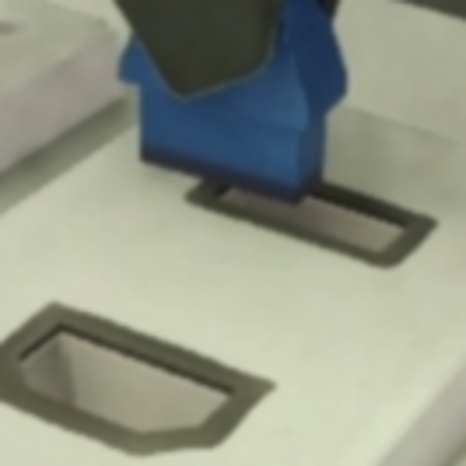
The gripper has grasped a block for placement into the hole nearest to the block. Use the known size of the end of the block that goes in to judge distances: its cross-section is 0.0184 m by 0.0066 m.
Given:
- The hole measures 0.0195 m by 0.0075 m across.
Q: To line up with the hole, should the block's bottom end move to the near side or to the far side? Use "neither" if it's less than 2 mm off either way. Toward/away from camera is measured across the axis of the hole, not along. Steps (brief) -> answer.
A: Leading end at (231, 170), hole at (311, 209)
Gap along the axis ≈ 0.8 mm
Pushed straight in, it lands at (230, 177)
Its miss has a component of 25.4 px to the far side
Scale that way ≈ 4.65 px/mm
Offset = 25.4 / 4.65 = 5.5 mm
So: near side
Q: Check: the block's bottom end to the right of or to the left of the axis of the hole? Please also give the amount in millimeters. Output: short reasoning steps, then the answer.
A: Leading end at (231, 170), hole at (311, 209)
Gap along the axis ≈ 0.8 mm
Pushed straight in, it lands at (230, 177)
Its miss has a component of 83.4 px left
Scale that way ≈ 9.61 px/mm
Offset = 83.4 / 9.61 = 8.7 mm
So: left, 8.7 mm
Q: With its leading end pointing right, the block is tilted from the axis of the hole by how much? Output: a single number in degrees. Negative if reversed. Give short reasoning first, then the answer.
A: Leading end at (231, 170)
10 mm back along its center line: (233, 83)
If it were straight, that would be at (236, 83)
The difference has a component of 2.4 px left
At about 9.86 px/mm, that's 2.4 / 9.86 = 0.2 mm
Its top leans asin(0.2 / 10) = 1° that way, so its leading end points right
So: 1
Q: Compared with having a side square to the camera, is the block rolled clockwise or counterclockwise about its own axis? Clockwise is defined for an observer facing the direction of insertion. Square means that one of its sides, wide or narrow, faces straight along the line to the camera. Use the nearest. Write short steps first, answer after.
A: Across its leading end, its midline runs from (154, 149) to (309, 193)
Square to the camera, that would run from (142, 167) to (318, 174)
So it's rolled about 27° clockwise
So: clockwise
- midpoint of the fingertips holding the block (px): (260, 60)
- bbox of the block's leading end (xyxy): [138, 137, 323, 206]
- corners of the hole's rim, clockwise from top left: (212, 196), (248, 168), (411, 223), (379, 253)
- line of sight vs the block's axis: 62°
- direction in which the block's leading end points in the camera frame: [-0.08, 0.82, 0.57]
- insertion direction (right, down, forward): [-0.10, 0.82, 0.57]
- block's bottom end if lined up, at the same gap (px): (312, 203)
